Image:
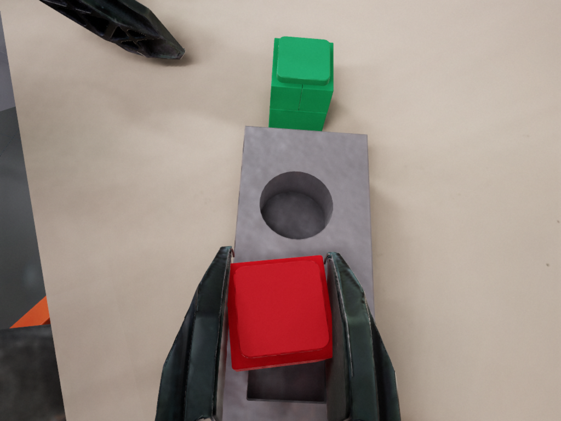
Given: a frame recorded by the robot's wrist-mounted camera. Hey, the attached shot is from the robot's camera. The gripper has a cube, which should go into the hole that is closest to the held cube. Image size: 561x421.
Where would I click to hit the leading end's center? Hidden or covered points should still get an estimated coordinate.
[272, 323]
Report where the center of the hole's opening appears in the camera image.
[291, 355]
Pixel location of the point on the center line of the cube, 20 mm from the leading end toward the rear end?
[276, 316]
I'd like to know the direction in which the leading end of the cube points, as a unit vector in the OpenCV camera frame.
[-0.07, 0.37, 0.93]
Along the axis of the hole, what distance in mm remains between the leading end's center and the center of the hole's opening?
Can't tell exactly when looking along the axis: about 0 to 10 mm. A look from the side would settle it.
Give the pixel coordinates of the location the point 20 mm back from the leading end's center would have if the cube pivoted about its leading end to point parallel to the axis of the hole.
[275, 316]
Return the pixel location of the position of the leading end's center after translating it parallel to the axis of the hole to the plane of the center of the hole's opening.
[272, 325]
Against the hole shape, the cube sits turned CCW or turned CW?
CCW
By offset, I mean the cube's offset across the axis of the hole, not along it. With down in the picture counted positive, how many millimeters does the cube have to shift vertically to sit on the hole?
11.6 mm
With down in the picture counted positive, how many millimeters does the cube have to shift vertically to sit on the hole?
11.6 mm
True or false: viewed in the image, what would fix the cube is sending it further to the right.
True
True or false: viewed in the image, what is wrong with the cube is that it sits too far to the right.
False
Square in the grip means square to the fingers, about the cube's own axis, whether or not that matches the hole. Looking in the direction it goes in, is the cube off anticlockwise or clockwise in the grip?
anticlockwise
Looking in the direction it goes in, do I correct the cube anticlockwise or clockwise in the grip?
clockwise
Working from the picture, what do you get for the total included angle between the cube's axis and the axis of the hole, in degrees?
1
